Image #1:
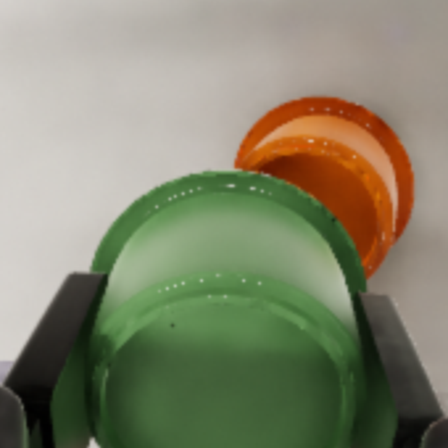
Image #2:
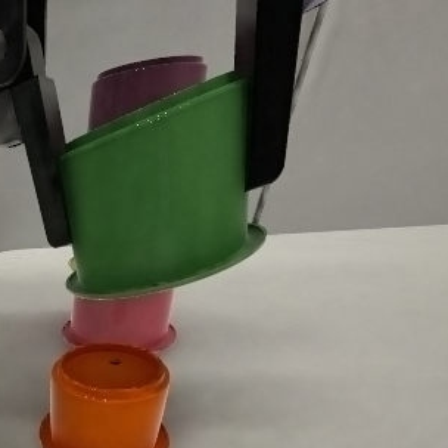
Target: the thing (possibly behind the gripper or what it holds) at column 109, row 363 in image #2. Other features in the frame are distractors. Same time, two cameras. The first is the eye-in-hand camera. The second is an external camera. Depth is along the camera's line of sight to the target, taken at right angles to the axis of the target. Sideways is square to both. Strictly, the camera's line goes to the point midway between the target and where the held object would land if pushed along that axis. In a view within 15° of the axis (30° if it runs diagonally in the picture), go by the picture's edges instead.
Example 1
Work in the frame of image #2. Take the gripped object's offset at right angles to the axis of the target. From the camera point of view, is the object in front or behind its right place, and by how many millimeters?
Behind, 7.7 mm
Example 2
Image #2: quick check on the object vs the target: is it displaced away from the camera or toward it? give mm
away from the camera, 7.7 mm
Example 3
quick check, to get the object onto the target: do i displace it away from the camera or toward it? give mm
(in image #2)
toward the camera, 7.7 mm
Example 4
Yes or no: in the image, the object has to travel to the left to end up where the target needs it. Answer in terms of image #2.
Yes
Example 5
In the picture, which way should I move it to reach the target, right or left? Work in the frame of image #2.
left
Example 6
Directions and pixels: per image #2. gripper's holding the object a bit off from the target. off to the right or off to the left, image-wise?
to the right
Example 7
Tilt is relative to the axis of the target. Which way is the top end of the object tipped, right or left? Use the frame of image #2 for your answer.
It's tipped left.
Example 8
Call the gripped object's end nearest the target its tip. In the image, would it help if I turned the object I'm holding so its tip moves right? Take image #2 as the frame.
No
